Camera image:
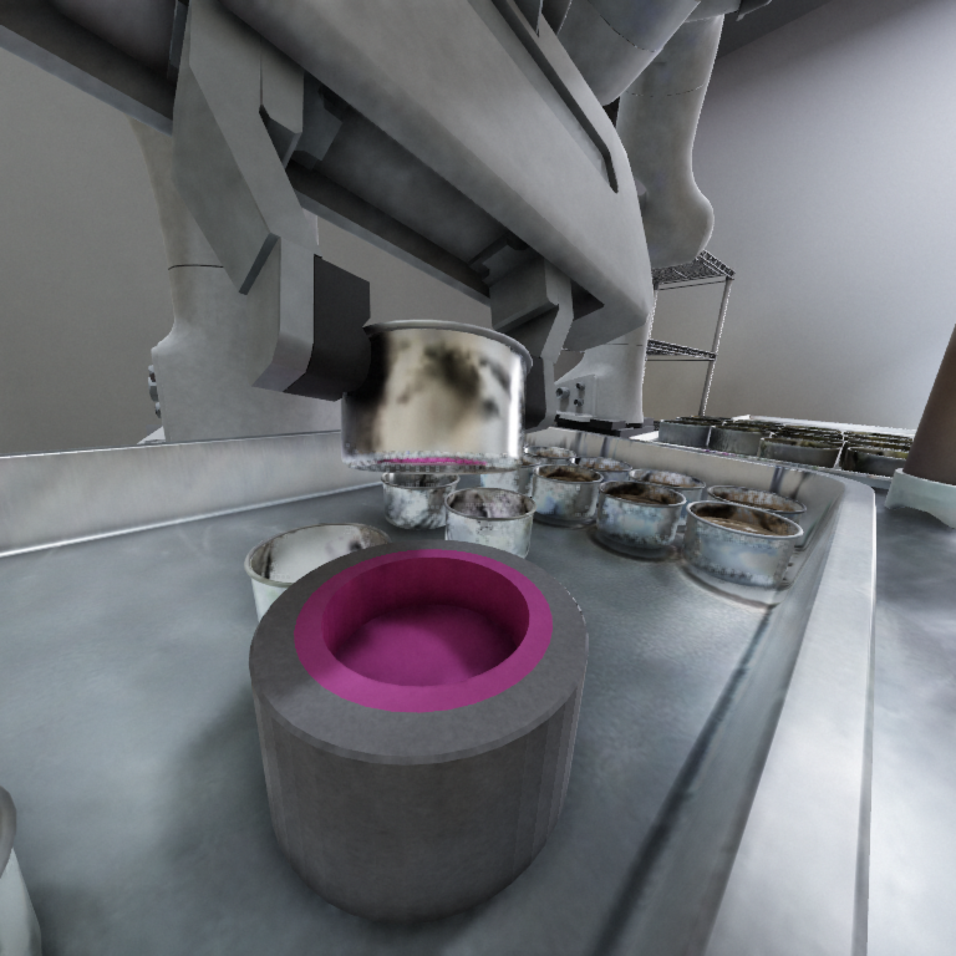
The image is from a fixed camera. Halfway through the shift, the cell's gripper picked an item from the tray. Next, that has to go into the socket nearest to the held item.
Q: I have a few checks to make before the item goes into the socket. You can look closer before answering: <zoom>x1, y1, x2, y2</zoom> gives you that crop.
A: <zoom>220, 350, 700, 830</zoom>
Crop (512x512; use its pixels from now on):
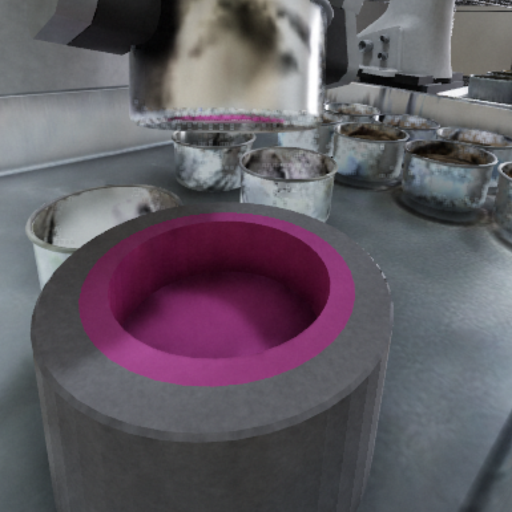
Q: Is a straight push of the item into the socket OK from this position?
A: No. Tilt the item's back end 18.6 deg closer to the camera, pivoting on its bottom. Shift the item 12 mm closer to the camera. Then guide it straight in.
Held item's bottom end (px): (228, 128)
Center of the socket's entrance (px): (223, 271)
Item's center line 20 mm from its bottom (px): (230, 33)
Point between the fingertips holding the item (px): (231, 73)
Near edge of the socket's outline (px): (221, 358)
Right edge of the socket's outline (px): (327, 269)
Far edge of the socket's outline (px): (224, 220)
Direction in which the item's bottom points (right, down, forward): [-0.01, 1.00, -0.05]
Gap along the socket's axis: 26 mm
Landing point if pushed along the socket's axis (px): (227, 240)
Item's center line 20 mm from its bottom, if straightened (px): (230, 28)
